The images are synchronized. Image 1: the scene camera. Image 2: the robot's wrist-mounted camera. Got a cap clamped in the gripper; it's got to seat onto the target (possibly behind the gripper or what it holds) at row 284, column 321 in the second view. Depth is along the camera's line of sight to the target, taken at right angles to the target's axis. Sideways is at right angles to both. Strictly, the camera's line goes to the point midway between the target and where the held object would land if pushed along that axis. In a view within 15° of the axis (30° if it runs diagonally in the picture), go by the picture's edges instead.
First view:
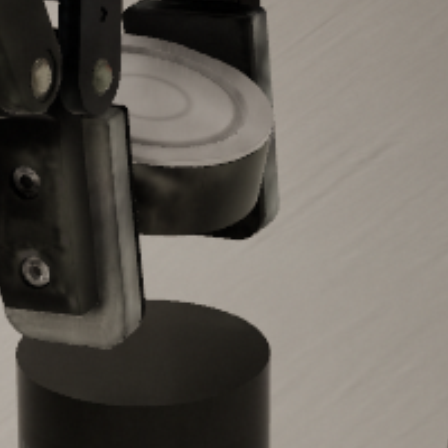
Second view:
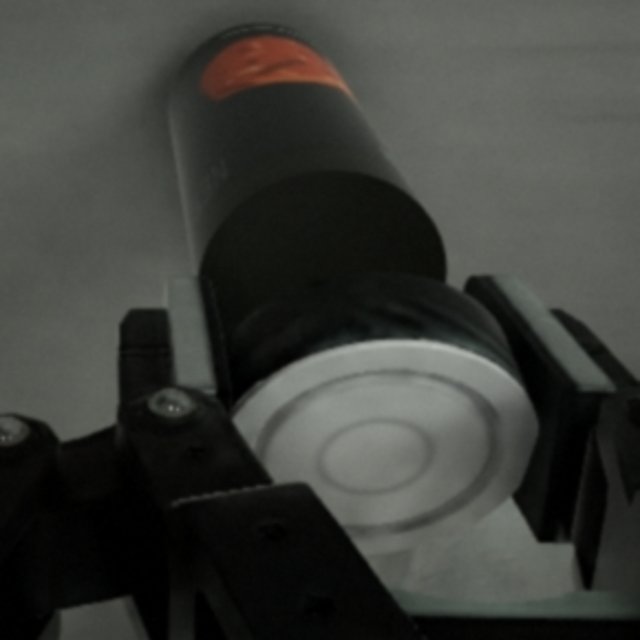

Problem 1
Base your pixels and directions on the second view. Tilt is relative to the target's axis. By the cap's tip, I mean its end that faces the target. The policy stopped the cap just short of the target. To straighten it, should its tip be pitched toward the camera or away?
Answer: Its tip should be pitched away from the camera.

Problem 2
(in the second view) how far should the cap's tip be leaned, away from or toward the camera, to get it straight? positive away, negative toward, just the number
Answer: +11°

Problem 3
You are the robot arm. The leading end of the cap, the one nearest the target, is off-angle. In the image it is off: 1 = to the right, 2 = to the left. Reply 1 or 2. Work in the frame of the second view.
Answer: 1

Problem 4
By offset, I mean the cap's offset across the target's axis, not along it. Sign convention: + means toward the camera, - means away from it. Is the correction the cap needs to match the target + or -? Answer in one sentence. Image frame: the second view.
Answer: The correction is -.

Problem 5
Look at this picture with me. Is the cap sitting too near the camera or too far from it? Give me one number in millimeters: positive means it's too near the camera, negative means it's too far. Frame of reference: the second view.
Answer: +2 mm
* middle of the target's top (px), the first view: (142, 351)
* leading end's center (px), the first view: (130, 169)
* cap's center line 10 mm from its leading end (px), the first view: (141, 112)
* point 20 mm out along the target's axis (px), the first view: (141, 234)
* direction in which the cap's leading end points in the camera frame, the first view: [-0.15, 0.84, 0.53]
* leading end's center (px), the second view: (356, 384)
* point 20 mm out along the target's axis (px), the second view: (346, 350)
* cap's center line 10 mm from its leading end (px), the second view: (370, 441)
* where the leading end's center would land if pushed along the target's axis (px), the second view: (316, 277)
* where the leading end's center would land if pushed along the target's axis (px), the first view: (132, 351)
